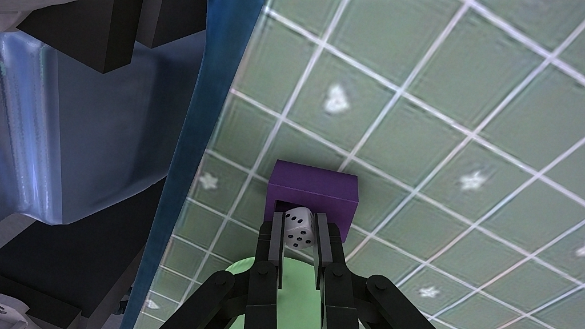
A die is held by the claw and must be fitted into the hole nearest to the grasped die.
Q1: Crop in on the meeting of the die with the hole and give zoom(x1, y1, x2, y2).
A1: zoom(260, 170, 360, 270)
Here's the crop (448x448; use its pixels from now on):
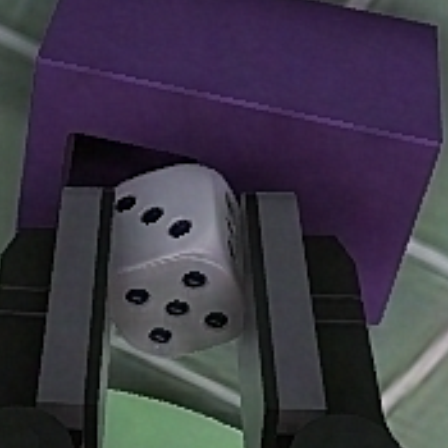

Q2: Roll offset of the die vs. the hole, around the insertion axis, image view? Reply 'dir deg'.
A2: ccw 30.8

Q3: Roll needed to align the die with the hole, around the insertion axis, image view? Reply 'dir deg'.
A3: cw 30.8

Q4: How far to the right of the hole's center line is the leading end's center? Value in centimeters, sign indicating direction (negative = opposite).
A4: 0.75

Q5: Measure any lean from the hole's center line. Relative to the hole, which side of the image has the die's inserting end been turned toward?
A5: Left

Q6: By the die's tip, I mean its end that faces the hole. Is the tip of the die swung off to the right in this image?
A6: No.

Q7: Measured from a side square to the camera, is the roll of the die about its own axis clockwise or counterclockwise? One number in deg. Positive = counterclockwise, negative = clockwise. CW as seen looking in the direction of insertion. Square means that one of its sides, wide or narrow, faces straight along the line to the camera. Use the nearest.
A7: 21.3

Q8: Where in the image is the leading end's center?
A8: (175, 213)

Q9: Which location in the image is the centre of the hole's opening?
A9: (124, 194)

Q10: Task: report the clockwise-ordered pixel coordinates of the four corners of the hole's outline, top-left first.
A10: (67, 130), (199, 159), (178, 255), (53, 228)

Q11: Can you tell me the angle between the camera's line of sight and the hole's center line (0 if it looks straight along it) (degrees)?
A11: 42.3°

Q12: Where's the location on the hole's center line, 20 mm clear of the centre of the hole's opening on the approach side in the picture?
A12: (97, 299)

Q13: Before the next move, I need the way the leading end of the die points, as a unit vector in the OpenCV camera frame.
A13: [0.01, -0.54, 0.84]

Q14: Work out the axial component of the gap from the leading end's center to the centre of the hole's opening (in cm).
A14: 0.24 cm

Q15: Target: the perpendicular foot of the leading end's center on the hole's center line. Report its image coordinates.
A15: (121, 206)

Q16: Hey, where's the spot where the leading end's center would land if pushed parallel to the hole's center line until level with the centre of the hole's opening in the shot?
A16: (178, 202)

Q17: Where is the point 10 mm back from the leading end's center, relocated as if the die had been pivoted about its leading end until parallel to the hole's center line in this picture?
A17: (165, 265)
